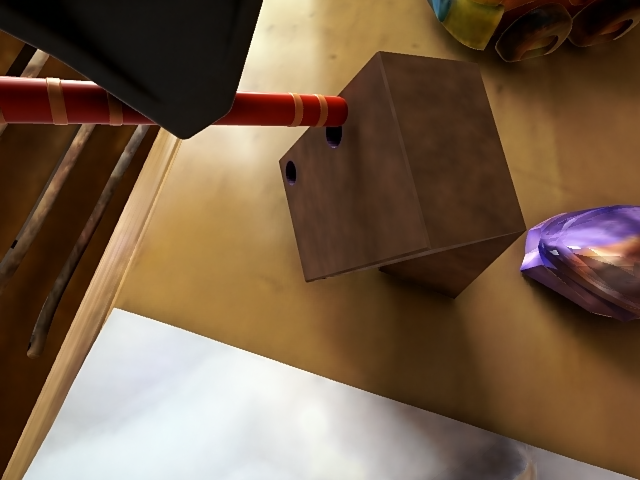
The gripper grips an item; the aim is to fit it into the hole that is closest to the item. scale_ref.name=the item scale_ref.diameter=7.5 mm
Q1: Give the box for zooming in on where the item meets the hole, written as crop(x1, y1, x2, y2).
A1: crop(240, 0, 460, 220)
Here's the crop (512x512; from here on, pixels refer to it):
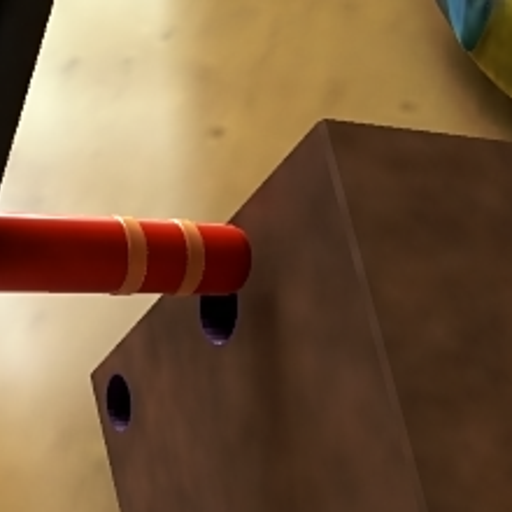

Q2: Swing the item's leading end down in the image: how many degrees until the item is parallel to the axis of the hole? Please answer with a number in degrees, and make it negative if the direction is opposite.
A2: 0

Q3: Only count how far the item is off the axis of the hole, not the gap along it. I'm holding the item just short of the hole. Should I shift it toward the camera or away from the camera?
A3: I should shift it away from the camera.

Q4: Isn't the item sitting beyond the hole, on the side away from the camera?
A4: No

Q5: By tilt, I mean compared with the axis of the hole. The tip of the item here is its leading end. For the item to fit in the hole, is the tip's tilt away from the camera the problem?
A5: Yes

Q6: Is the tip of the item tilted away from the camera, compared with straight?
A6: Yes

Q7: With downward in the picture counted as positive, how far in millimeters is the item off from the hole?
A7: -5.2 mm

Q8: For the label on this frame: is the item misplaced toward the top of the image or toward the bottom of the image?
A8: Top
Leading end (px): [238, 260]
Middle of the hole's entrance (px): [218, 307]
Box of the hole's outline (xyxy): [199, 270, 237, 344]
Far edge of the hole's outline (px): [199, 306]
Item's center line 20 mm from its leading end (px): [72, 254]
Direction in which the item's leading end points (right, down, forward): [0.84, -0.15, 0.52]
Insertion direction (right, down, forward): [0.87, -0.14, 0.48]
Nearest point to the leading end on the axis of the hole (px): [203, 307]
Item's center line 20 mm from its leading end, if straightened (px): [67, 256]
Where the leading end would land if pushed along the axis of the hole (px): [253, 261]
